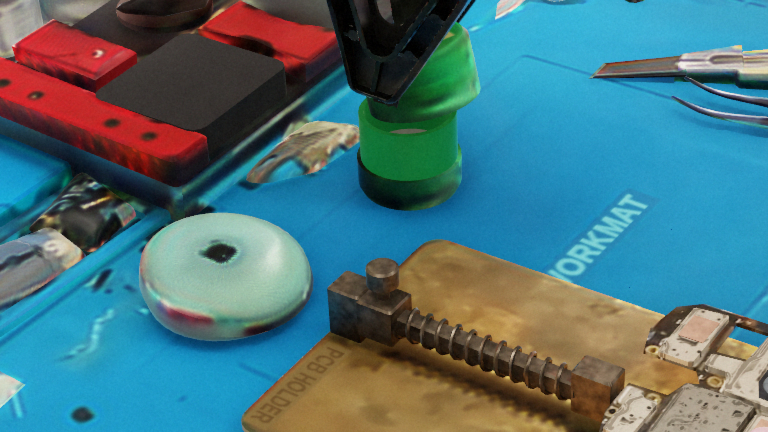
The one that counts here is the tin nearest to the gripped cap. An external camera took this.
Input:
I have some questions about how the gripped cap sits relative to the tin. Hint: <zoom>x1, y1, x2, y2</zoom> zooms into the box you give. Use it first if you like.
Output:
<zoom>320, 0, 540, 220</zoom>
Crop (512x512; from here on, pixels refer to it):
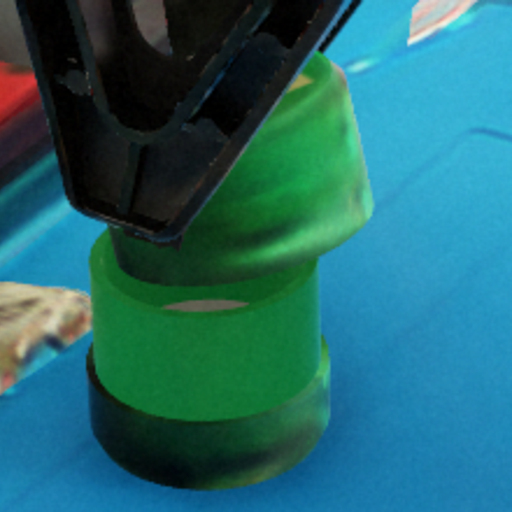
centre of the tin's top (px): [203, 256]
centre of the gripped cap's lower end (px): [244, 228]
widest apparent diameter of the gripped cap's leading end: 263 px
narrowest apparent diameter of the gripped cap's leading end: 99 px
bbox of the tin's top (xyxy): [88, 197, 318, 318]
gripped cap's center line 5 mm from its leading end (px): [235, 188]
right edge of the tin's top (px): [319, 252]
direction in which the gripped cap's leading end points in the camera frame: [0.22, 0.88, 0.43]
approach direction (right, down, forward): [0.04, 0.82, 0.57]
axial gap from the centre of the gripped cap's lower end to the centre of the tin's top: 4.8 mm
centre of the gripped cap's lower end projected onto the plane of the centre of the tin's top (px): [245, 265]
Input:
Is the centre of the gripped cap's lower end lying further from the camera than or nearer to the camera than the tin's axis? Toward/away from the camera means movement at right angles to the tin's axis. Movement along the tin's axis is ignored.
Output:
nearer
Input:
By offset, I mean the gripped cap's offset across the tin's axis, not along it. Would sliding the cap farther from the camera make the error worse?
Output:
No
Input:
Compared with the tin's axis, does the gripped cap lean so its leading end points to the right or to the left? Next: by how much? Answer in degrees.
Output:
10° right
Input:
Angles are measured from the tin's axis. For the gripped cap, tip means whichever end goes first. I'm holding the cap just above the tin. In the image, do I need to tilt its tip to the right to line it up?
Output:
No
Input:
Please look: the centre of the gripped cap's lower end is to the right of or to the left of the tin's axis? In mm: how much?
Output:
4.7 mm right
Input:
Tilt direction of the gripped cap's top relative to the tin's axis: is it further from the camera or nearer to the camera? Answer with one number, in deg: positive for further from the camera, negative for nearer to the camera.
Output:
9
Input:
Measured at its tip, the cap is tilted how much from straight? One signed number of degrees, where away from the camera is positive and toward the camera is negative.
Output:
-9°
